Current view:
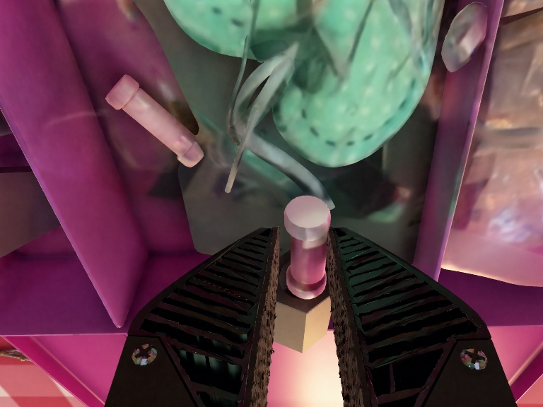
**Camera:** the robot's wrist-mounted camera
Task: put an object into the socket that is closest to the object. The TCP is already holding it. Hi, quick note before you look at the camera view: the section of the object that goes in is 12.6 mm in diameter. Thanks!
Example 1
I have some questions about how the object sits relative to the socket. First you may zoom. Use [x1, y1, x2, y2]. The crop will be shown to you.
[220, 210, 390, 380]
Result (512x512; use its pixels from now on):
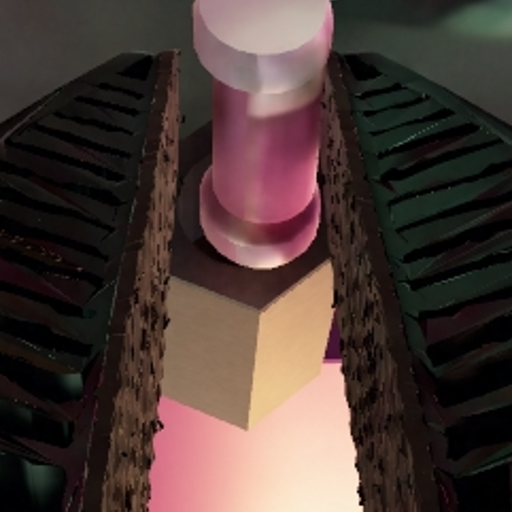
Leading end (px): (258, 220)
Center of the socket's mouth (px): (242, 205)
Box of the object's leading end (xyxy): [199, 171, 318, 273]
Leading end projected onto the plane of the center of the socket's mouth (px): (258, 225)
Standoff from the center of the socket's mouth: 1.3 mm
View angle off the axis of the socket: 25°
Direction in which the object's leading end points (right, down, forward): [0.00, 0.65, 0.76]
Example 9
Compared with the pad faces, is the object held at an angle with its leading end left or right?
Left
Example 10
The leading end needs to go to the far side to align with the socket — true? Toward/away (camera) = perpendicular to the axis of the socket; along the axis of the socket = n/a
Yes
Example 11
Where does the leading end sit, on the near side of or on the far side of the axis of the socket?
Near side
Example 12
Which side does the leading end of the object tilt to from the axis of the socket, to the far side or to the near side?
Near side
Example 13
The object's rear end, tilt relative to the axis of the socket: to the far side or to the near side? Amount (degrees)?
6° to the far side
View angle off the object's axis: 31°
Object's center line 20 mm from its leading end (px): (270, 111)
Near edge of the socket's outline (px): (236, 267)
